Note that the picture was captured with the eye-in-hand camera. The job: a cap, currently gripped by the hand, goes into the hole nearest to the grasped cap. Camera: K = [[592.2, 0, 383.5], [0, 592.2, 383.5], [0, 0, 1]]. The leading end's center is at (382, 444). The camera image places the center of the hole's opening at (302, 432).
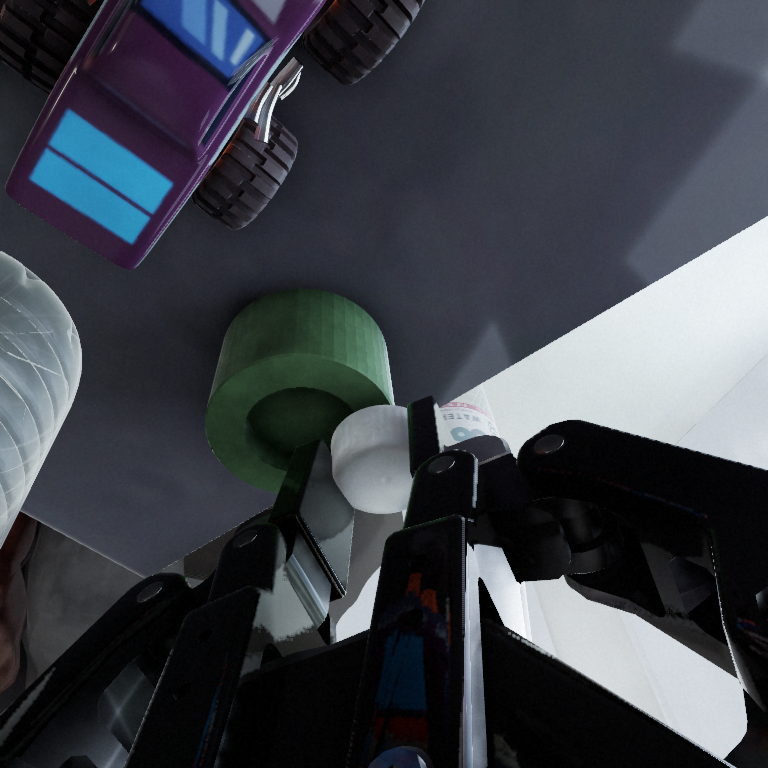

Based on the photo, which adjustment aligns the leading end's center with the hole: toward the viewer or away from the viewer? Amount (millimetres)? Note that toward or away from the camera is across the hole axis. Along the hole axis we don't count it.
3.5 mm toward

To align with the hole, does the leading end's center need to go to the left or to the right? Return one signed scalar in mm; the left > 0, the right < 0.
+20.9

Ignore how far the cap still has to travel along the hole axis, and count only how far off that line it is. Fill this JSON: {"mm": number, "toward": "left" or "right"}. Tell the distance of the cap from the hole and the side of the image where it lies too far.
{"mm": 20.9, "toward": "right"}

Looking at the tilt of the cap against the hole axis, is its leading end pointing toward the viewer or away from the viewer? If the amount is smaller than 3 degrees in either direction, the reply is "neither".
neither
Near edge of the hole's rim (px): (298, 387)
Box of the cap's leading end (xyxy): [330, 404, 433, 480]
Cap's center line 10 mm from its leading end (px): (385, 472)
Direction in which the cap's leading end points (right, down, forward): [-0.08, -0.61, 0.79]
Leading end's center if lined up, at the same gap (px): (302, 437)
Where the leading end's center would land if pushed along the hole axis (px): (382, 439)
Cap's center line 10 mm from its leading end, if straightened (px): (385, 472)
